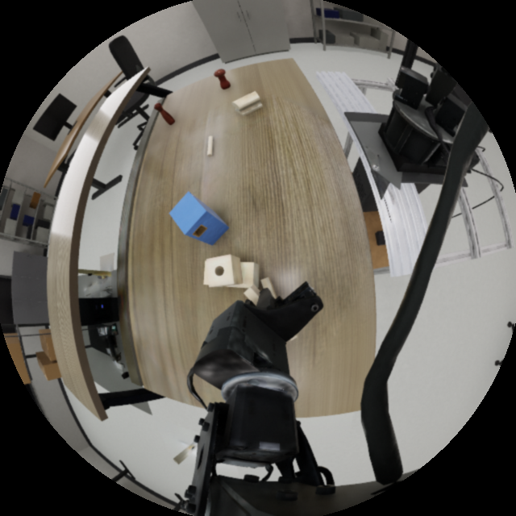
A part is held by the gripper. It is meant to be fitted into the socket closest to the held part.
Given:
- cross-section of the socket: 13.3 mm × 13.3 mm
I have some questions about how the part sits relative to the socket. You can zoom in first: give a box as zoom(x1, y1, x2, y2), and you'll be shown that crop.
zoom(150, 200, 270, 320)
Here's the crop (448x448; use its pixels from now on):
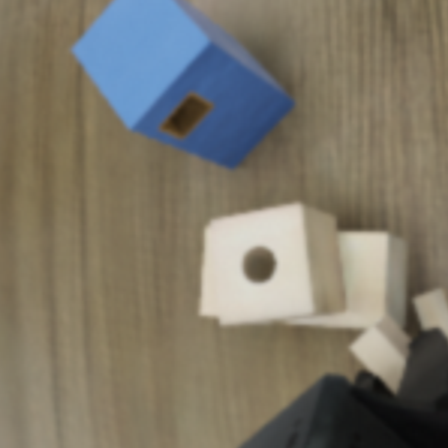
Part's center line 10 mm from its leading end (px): [393, 358]
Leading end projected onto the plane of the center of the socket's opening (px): [178, 107]
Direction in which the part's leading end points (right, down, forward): [-0.67, -0.74, 0.04]
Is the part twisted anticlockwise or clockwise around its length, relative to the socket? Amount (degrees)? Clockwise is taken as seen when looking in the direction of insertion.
Hard to tell from this view: somewhere between 7.0° anticlockwise and 44.0° anticlockwise. A closer look or another angle would help.
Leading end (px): [367, 330]
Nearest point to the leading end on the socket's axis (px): [371, 332]
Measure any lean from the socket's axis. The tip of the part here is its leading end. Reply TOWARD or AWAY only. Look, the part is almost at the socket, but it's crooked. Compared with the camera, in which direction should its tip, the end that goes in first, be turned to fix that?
AWAY
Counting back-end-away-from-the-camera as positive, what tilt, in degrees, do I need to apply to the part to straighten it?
-11.9 degrees
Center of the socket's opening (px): [186, 116]
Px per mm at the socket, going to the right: 3.2
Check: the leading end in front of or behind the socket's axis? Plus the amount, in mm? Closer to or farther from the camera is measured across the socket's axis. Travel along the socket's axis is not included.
In front, 7.1 mm
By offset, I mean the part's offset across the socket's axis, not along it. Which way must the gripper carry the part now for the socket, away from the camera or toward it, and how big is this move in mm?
Away from the camera, 7.1 mm.
